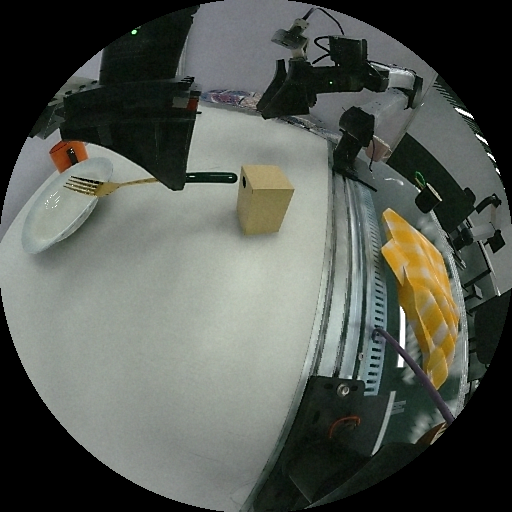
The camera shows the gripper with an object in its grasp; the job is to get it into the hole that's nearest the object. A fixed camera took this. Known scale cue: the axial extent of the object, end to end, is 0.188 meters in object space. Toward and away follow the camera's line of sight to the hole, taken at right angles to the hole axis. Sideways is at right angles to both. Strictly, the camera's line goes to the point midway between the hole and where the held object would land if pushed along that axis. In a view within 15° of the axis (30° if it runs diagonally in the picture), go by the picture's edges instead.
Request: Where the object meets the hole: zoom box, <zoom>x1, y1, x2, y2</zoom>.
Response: <zoom>190, 130, 290, 230</zoom>
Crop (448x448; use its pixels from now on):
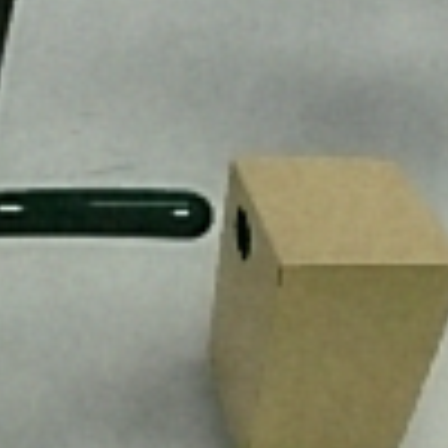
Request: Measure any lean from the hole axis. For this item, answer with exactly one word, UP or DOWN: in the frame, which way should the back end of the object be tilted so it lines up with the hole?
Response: DOWN
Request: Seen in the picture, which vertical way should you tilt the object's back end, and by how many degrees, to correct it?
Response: Down, 5°
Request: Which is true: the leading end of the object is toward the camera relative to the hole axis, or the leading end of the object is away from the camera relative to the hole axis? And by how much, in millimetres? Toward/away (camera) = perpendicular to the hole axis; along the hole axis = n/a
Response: Hard to tell from this view: somewhere between 16.0 mm toward and 2.0 mm away. I'd look again from closer, or from another side.
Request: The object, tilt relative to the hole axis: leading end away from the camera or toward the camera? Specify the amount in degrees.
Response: 3 degrees away
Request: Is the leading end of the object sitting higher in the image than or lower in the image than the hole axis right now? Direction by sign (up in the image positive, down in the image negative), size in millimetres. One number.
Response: 4.6
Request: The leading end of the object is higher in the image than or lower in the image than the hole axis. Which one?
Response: Higher
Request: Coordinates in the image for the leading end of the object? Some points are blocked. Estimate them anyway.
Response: (212, 216)
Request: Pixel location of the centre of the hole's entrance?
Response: (242, 234)
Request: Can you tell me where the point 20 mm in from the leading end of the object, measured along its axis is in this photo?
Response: (128, 213)
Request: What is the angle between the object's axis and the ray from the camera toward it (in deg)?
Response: 75
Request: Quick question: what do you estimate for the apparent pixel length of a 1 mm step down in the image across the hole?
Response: 4.0
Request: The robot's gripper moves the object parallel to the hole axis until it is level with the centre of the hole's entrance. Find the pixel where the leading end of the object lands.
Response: (245, 215)
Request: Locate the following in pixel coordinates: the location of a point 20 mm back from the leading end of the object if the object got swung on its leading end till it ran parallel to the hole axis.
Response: (127, 220)
